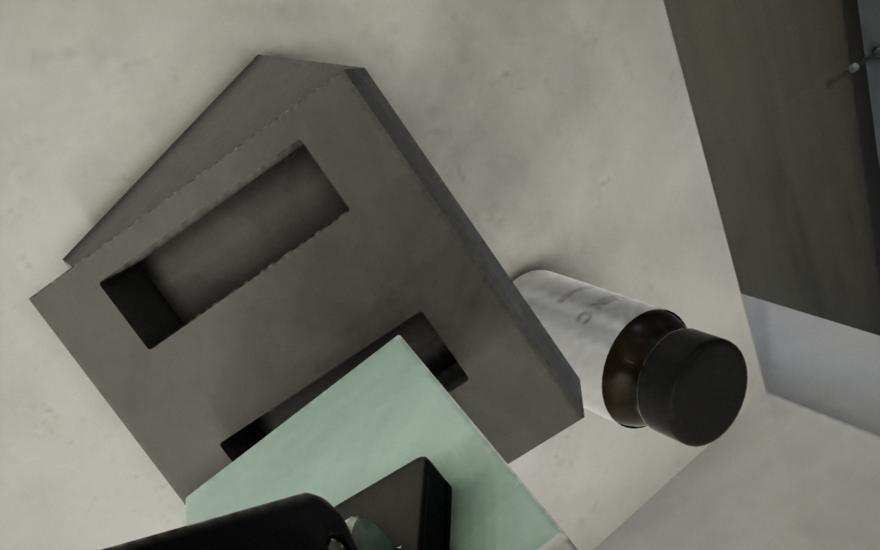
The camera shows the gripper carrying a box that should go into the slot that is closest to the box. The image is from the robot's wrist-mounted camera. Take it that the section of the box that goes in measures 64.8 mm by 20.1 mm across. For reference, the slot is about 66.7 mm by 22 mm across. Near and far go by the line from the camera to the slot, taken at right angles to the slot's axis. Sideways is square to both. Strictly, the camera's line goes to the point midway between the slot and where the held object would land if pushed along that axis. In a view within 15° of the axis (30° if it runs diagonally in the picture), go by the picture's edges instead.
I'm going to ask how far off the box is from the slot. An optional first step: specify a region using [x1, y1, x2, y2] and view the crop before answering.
[90, 20, 620, 550]
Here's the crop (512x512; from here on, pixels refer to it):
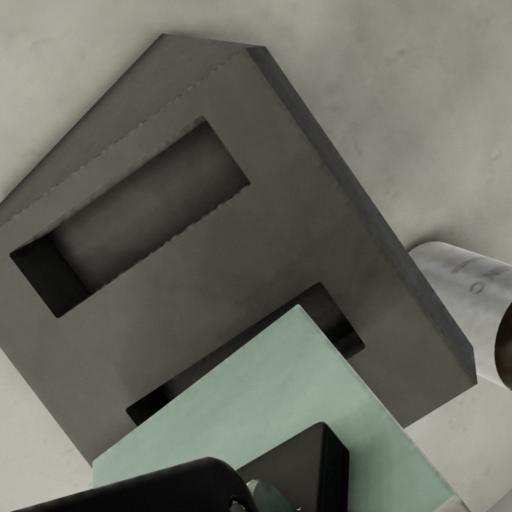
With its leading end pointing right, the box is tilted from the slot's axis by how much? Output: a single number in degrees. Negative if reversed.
-15
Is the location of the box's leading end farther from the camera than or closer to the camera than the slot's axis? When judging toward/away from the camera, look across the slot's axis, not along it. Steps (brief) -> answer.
Leading end at x=219, y=410, slot at x=243, y=379
Gap along the axis ≈ 19.4 mm
Pushed straight in, it lands at x=234, y=384
Its miss has a component of 8.8 px farther from the camera
Scale that way ≈ 3.43 px/mm
Offset = 8.8 / 3.43 = 2.6 mm
Answer: farther
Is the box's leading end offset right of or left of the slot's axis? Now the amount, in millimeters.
left, 1.4 mm
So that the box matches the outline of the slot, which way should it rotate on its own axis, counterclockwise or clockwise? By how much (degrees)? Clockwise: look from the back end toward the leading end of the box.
clockwise, 1°
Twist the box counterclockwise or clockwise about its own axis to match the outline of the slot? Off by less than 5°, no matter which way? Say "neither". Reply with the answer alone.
neither
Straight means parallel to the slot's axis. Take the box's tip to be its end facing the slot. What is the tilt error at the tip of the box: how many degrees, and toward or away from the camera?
11° away from the camera
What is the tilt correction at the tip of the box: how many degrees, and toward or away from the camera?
11° toward the camera
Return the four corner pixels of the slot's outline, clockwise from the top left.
x=124, y=409, x=319, y=280, x=366, y=347, x=171, y=471
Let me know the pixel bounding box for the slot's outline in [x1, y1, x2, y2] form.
[124, 280, 366, 471]
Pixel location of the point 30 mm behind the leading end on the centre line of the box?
x=234, y=453
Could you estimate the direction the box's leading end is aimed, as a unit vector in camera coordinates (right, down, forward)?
[-0.22, -0.17, 0.96]
